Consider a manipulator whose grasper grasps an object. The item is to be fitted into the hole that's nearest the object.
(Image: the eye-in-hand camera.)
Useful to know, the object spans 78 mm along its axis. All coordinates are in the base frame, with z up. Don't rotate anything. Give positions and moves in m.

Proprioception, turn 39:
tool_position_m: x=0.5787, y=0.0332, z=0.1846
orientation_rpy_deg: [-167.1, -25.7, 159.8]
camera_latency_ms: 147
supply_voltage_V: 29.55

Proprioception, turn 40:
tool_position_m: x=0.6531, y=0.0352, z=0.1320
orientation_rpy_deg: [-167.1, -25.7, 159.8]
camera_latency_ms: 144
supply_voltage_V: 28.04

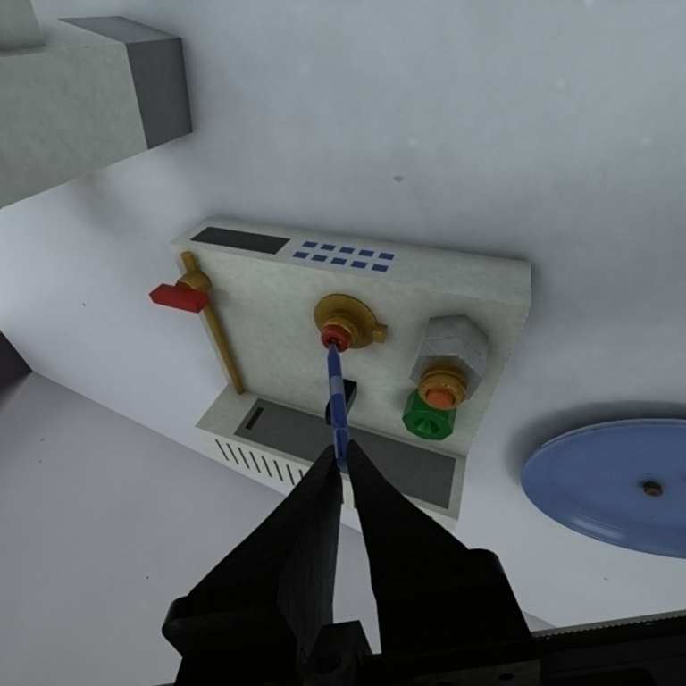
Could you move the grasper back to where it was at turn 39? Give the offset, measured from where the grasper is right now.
x=-0.0744, y=-0.0020, z=0.0526
